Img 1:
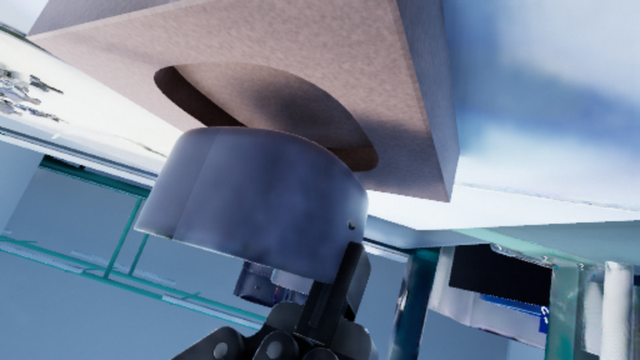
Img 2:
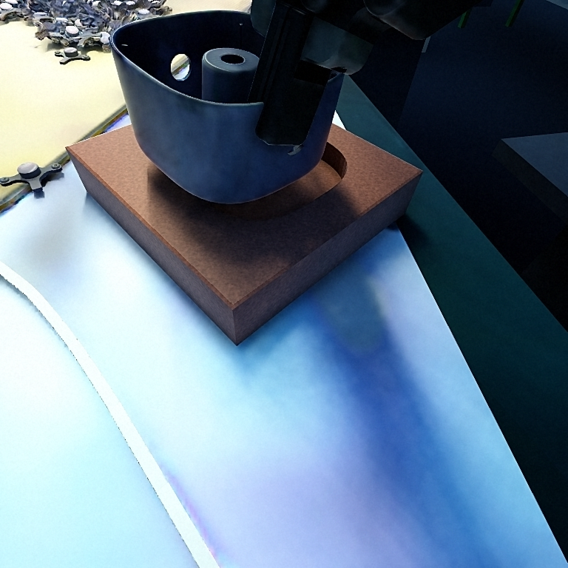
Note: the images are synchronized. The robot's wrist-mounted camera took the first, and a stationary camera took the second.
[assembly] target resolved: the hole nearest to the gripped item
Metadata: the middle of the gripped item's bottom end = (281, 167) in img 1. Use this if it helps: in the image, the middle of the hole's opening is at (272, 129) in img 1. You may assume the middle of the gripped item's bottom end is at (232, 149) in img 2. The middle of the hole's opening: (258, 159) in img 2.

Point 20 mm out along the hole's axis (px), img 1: (257, 173)
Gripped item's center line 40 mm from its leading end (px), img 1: (253, 253)
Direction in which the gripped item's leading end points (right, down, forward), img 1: [0.26, -0.92, 0.30]
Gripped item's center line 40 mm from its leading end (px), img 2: (232, 58)
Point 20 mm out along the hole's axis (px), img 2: (258, 122)
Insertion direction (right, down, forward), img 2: [-0.06, 0.61, 0.79]
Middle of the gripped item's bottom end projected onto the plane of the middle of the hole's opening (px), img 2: (233, 168)
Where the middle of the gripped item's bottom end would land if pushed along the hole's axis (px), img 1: (288, 145)

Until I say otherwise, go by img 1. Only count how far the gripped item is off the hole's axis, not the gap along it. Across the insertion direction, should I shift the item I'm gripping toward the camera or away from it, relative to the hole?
I should shift it toward the camera.

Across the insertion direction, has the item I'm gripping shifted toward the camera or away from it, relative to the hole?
It has shifted away from the camera.

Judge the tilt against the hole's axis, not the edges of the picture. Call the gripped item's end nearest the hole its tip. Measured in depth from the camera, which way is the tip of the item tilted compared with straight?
Away from the camera

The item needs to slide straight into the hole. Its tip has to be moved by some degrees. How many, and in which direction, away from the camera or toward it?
4 degrees, toward the camera.

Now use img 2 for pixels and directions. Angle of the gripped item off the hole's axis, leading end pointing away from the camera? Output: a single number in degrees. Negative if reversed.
1

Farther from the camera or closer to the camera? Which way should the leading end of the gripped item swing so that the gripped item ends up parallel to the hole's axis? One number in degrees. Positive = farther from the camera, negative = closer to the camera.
-1
